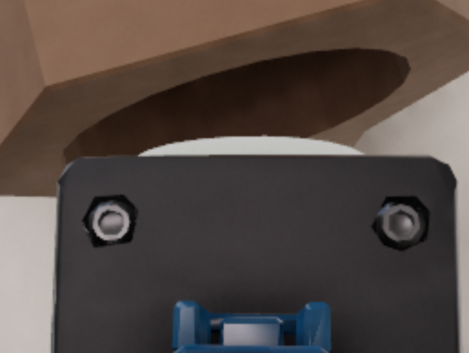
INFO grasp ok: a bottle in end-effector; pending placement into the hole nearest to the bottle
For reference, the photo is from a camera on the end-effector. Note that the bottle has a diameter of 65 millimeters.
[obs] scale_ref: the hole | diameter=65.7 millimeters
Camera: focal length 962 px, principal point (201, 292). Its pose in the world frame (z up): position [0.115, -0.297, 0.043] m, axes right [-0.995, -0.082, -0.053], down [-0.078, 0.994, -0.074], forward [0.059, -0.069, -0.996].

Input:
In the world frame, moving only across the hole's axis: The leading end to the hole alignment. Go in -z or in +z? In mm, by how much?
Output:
+z, 11 mm
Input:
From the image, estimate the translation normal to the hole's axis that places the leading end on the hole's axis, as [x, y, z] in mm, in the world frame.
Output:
[1.0, 0.3, 10.6]
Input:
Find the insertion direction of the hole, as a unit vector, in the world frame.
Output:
[0.33, -0.94, 0.00]
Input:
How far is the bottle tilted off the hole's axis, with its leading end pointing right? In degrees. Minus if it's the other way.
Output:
14
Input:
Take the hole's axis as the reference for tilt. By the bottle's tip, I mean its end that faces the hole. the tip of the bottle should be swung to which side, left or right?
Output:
left
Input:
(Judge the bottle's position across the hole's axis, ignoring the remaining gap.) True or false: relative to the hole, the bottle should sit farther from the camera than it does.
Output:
False
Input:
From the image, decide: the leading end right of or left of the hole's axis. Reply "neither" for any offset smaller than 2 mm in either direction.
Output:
neither
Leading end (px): (248, 164)
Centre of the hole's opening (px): (234, 123)
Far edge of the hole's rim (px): (244, 158)
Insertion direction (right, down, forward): [-0.25, -0.96, 0.08]
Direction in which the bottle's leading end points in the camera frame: [0.00, -1.00, 0.08]
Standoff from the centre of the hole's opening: 6 mm
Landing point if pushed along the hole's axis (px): (240, 135)
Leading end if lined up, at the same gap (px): (243, 154)
